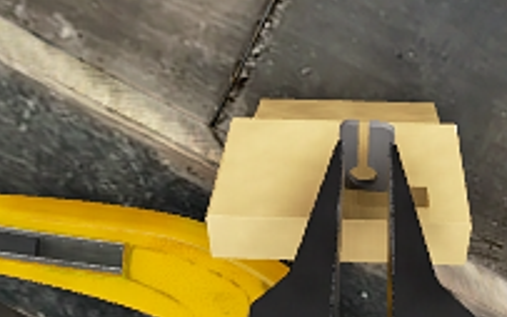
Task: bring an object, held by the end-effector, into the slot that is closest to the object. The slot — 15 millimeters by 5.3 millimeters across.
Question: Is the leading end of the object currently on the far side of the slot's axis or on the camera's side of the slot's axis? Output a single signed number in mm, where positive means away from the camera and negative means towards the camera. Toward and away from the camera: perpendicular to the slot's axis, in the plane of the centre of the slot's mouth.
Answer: 0.4
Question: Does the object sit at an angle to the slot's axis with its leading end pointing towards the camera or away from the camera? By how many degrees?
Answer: 0 degrees
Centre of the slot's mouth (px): (392, 196)
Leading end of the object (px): (366, 188)
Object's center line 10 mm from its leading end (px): (366, 155)
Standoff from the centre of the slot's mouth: 1.2 mm
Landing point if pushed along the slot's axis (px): (366, 192)
